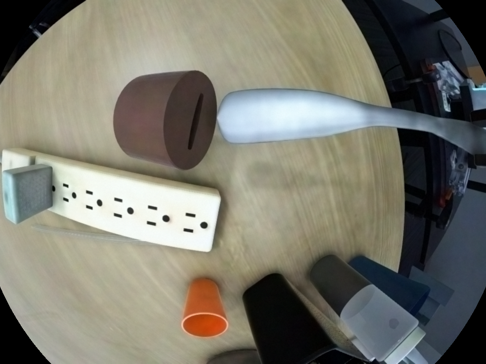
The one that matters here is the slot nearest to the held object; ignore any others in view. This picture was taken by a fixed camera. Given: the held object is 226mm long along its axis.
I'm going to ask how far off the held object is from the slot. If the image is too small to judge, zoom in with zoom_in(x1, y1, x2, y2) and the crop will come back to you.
zoom_in(150, 0, 410, 260)
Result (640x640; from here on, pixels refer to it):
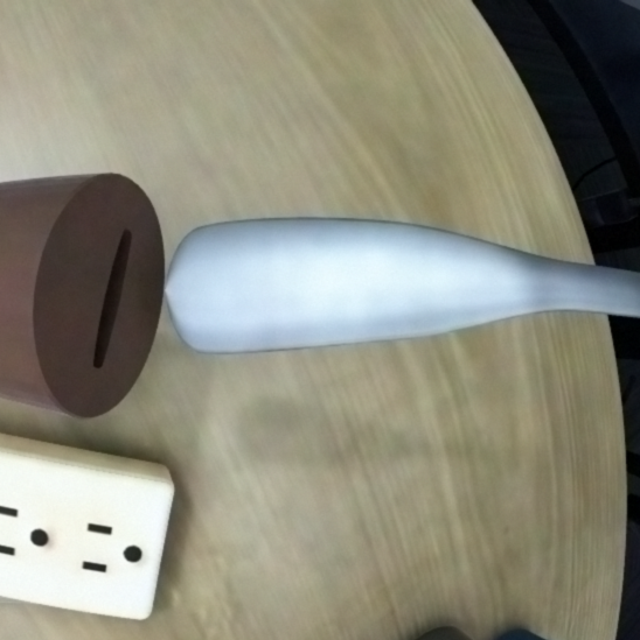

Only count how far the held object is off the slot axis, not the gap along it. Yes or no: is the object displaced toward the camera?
Yes

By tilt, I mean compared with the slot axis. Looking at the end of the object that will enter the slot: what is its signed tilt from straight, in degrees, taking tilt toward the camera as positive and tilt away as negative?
4°

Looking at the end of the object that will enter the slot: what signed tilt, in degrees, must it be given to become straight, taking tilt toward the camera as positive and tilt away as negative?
-4°

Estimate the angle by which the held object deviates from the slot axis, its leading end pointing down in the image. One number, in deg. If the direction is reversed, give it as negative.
+12

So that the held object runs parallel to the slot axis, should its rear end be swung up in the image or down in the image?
down

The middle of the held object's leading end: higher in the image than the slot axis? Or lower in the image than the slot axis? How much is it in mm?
2.3 mm higher

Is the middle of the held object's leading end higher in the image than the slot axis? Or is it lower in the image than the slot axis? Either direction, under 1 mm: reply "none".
higher

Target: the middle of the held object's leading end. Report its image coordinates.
[166, 290]

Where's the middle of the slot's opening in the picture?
[112, 297]

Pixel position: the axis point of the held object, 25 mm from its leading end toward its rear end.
[320, 281]

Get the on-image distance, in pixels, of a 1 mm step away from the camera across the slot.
2.8

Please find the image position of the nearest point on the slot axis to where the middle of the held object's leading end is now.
[168, 304]

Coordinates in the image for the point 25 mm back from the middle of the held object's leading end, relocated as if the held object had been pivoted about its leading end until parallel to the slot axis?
[317, 313]

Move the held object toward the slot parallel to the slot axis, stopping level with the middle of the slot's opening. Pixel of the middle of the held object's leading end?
[110, 284]
